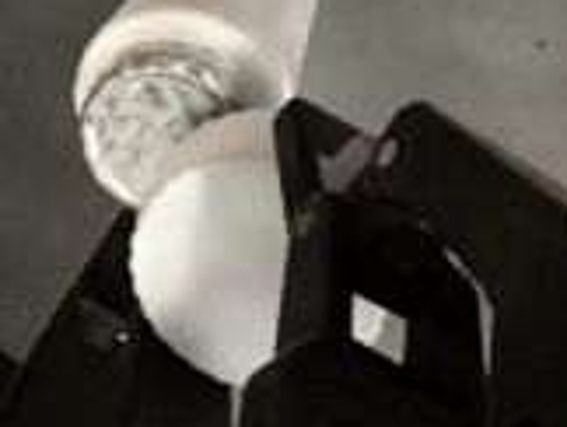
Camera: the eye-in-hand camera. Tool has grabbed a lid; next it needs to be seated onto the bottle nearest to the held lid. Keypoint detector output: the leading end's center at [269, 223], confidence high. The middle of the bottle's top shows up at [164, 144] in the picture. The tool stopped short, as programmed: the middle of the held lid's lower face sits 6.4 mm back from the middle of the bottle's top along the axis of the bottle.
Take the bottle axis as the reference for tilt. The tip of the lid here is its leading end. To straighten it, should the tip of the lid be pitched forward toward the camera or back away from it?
The tip should be pitched forward toward the camera.
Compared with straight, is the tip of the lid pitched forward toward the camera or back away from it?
The tip is pitched back away from the camera.
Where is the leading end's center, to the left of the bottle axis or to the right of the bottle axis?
right
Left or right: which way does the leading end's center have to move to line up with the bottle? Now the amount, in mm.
left, 27 mm
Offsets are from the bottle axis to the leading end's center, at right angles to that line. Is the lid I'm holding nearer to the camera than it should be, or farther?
It's farther than it should be.
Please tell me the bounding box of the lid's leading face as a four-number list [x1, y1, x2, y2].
[152, 109, 392, 331]
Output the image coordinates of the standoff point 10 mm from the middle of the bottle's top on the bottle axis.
[151, 170]
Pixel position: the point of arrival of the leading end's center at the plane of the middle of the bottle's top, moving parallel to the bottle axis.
[273, 204]
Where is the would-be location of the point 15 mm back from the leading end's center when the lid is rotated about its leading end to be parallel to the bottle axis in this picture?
[258, 272]
